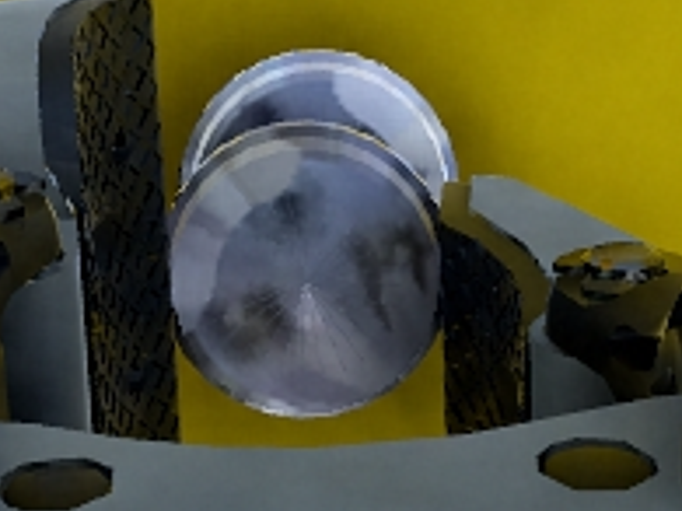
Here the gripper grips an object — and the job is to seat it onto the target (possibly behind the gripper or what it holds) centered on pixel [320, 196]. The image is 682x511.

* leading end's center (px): (304, 263)
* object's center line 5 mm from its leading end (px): (305, 277)
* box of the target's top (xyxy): [192, 70, 446, 324]
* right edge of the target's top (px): (448, 197)
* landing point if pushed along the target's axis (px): (304, 256)
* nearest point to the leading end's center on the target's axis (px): (320, 202)

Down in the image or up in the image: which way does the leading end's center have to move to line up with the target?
up

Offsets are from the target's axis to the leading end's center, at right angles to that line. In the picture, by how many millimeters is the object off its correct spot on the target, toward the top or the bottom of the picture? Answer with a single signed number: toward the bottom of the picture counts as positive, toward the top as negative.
+5.4 mm
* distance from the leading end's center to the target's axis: 5.6 mm
